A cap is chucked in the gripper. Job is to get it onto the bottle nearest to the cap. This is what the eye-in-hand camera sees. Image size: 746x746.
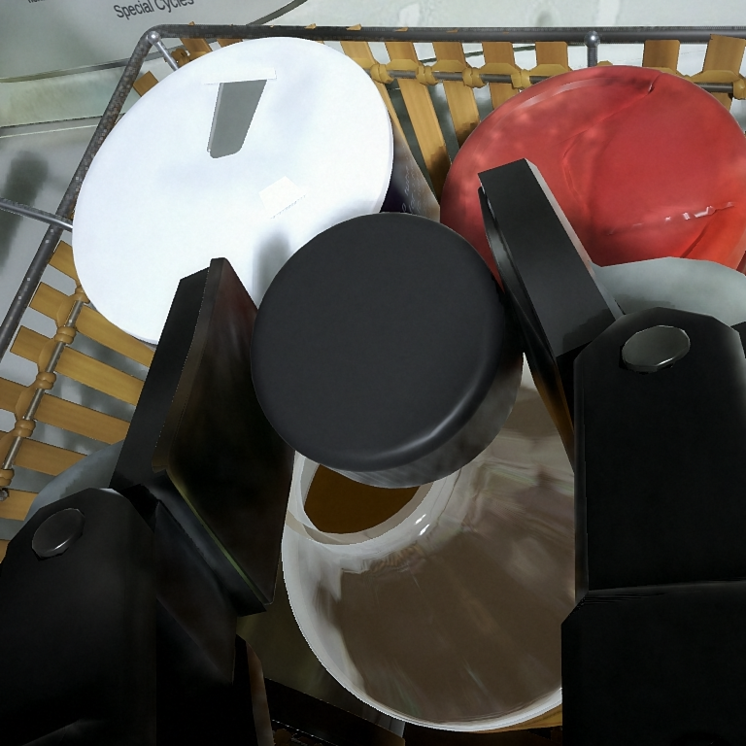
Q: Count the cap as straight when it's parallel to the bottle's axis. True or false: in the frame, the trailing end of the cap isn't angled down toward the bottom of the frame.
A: False
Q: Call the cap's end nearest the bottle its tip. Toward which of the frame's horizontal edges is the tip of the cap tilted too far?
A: Toward the top edge
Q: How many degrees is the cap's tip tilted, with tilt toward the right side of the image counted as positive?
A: -2.4°
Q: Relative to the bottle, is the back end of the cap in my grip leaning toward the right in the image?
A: Yes
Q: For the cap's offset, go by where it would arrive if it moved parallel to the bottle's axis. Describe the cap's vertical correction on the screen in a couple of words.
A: Move it down
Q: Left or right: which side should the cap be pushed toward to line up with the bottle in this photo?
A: left
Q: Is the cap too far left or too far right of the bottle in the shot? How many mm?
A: Right, 10 mm
